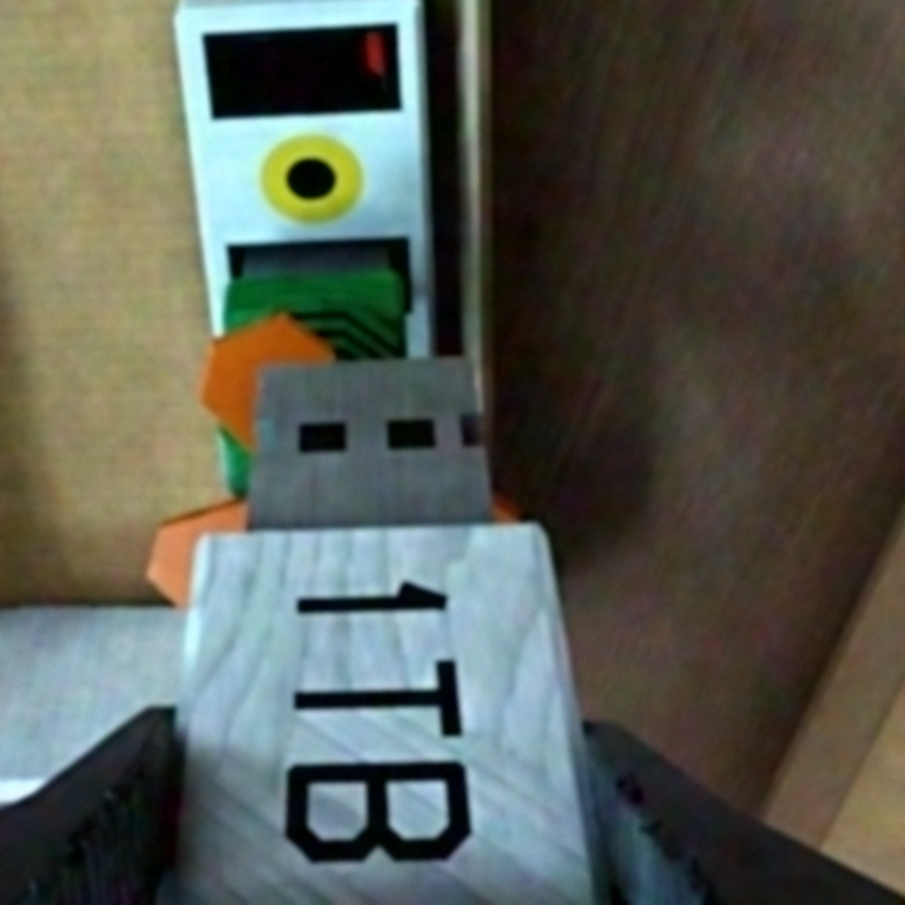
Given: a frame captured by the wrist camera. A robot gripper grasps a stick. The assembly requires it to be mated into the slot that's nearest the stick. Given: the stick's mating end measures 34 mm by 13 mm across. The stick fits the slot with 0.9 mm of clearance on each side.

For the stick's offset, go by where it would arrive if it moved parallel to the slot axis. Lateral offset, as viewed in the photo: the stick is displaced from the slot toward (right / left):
Right

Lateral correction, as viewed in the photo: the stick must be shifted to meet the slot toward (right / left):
Left

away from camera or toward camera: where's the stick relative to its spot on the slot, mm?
away from camera, 9.4 mm

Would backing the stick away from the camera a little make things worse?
Yes

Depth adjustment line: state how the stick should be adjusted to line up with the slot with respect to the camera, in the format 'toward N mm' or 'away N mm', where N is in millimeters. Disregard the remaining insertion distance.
toward 9.4 mm
